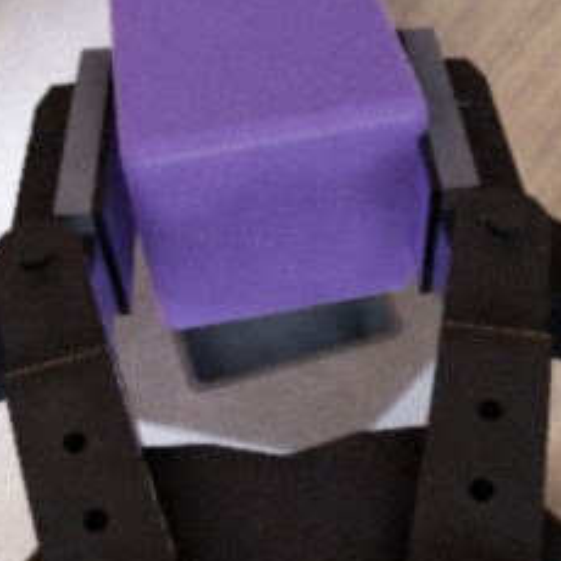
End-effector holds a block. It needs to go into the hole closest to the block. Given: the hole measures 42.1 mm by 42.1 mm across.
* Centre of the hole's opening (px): (268, 275)
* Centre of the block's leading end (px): (268, 219)
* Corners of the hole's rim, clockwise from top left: (150, 223), (330, 178), (396, 329), (197, 385)
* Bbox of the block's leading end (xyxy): [142, 121, 413, 336]
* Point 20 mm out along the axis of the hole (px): (263, 218)
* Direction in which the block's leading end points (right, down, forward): [-0.03, 0.71, 0.70]
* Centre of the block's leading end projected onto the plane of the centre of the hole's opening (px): (275, 328)
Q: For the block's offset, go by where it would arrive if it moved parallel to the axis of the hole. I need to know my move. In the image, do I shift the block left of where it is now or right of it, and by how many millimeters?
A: Left of it, 0.8 mm
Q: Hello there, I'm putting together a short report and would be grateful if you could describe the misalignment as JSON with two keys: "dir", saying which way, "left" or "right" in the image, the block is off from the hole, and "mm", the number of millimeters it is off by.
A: {"dir": "right", "mm": 0.8}
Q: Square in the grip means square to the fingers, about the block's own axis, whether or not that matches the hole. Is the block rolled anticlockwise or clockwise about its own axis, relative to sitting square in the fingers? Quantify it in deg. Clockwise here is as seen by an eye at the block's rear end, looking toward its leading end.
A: Anticlockwise, 7°
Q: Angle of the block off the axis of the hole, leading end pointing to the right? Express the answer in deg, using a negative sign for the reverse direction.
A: 1
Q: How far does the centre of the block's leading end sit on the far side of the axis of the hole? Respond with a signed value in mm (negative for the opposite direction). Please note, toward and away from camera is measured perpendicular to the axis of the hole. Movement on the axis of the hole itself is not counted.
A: -13.2
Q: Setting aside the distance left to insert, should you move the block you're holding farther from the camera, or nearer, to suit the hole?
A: Farther
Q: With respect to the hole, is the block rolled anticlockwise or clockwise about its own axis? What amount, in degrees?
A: Clockwise, 6°
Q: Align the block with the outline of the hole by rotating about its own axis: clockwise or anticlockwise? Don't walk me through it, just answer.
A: Anticlockwise
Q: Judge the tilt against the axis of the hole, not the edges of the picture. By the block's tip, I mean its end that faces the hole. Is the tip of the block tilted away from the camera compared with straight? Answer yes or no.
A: no
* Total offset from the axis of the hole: 13.3 mm
